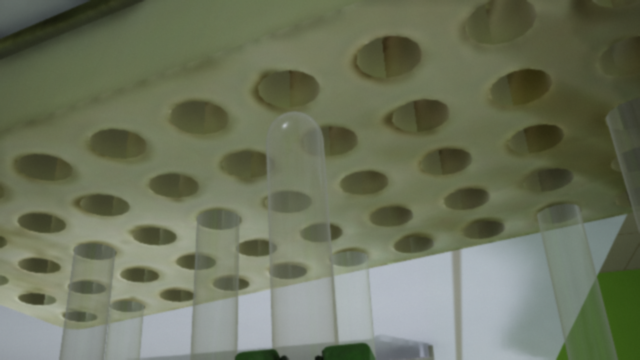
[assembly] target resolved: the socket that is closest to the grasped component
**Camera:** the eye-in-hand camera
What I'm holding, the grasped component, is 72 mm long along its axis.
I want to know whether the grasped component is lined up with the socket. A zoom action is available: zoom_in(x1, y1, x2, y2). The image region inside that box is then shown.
zoom_in(130, 0, 410, 280)
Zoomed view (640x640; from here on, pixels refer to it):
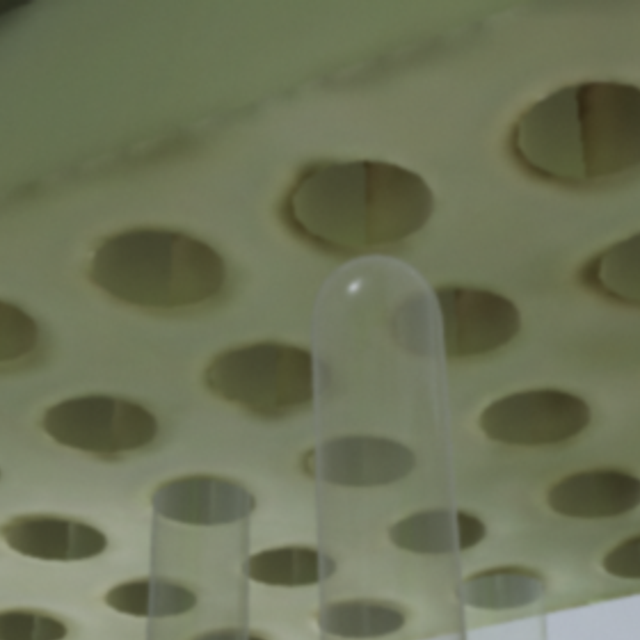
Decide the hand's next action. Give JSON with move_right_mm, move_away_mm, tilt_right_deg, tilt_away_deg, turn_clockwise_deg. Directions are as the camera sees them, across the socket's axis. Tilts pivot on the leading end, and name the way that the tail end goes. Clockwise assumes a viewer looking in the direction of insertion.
{"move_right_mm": -0.7, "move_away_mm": -4.9, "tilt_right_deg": -1, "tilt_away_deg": -1, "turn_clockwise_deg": 0}
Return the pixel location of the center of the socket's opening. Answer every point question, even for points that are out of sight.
[363, 204]
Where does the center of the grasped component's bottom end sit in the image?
[373, 265]
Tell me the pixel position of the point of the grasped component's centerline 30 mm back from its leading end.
[390, 581]
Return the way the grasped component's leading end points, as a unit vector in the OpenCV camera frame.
[-0.06, -0.88, 0.46]
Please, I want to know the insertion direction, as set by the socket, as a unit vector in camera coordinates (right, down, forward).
[-0.04, -0.87, 0.49]
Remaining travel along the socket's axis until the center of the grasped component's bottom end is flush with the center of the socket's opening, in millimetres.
3.0 mm
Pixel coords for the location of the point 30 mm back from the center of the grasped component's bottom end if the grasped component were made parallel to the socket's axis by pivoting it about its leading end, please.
[382, 578]
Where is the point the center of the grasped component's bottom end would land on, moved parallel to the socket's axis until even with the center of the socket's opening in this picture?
[372, 237]
